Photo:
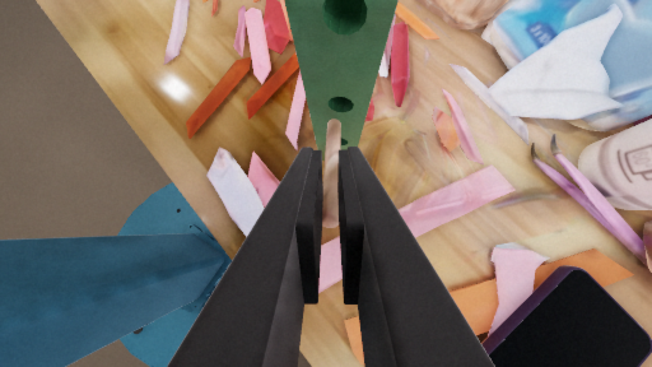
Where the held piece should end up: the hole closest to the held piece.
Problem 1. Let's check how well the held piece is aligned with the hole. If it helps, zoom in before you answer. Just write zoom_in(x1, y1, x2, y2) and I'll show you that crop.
zoom_in(270, 70, 400, 200)
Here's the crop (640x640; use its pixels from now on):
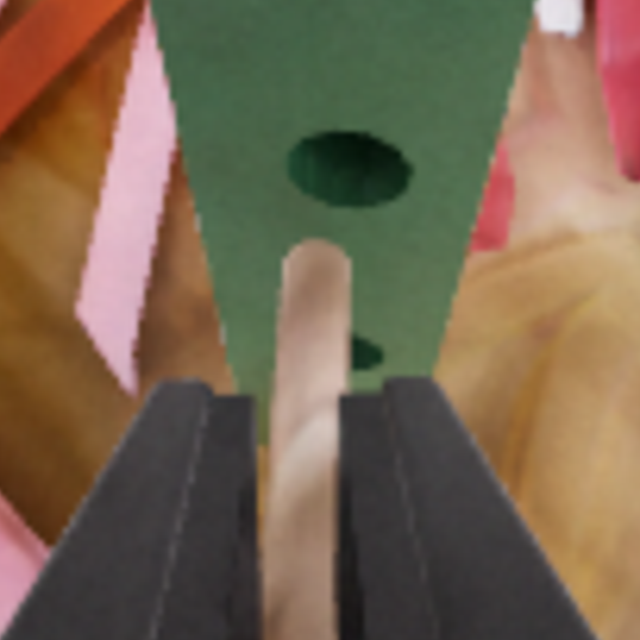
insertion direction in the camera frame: [0.14, -0.97, 0.21]
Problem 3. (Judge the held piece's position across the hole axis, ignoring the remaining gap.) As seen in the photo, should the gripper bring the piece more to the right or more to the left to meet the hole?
It should bring it more to the right.
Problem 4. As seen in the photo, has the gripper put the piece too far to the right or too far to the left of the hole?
It has put it too far to the left.
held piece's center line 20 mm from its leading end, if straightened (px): x=290, y=447
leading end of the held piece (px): x=316, y=264
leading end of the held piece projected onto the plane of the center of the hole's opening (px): x=326, y=191
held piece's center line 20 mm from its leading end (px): x=309, y=406
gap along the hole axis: 8.4 mm
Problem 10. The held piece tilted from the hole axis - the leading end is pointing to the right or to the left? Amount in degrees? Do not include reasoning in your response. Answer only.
4 degrees left
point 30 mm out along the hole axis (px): x=309, y=452
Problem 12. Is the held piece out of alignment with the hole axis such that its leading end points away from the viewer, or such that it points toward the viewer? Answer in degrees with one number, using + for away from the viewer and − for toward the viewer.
+23
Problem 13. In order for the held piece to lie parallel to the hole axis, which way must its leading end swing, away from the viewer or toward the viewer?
toward
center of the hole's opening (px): x=348, y=172
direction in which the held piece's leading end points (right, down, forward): [0.05, -0.82, 0.57]
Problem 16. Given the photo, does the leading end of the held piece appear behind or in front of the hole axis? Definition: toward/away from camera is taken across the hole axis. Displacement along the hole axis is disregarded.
behind
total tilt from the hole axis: 23 degrees
